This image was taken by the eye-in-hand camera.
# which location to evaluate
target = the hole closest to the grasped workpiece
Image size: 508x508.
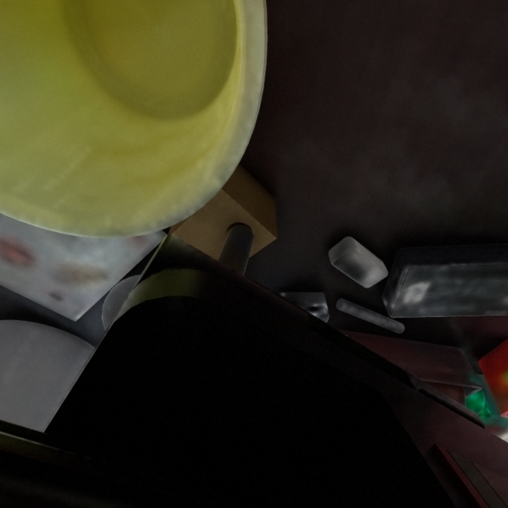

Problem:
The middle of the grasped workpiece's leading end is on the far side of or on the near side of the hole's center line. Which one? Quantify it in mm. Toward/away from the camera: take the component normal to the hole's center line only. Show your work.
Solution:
Leading end at x=241, y=235, hole at x=239, y=233
Gap along the axis ≈ 7.6 mm
Pushed straight in, it lands at x=242, y=226
Its miss has a component of 6.9 px to the near side
Scale that way ≈ 1.58 px/mm
Offset = 6.9 / 1.58 = 4.4 mm
=> 4.4 mm to the near side
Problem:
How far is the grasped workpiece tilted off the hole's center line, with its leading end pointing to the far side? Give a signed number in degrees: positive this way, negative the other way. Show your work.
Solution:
Leading end at x=241, y=235
20 mm back along its center line: x=232, y=261
If it were straight, that would be at x=238, y=263
The difference has a component of 0.8 px to the near side
At about 1.69 px/mm, that's 0.8 / 1.69 = 0.5 mm
Its tail end leans asin(0.5 / 20) = 1° that way, so its leading end points to the far side
=> 1
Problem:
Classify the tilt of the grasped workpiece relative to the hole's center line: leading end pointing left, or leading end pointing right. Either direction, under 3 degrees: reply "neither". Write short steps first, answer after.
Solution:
Leading end at x=241, y=235
20 mm back along its center line: x=232, y=261
If it were straight, that would be at x=238, y=263
The difference has a component of 6.4 px left
At about 2.3 px/mm, that's 6.4 / 2.3 = 2.8 mm
Its tail end leans asin(2.8 / 20) = 8° that way, so its leading end points right
=> right
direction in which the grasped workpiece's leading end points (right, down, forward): [0.16, -0.61, 0.77]
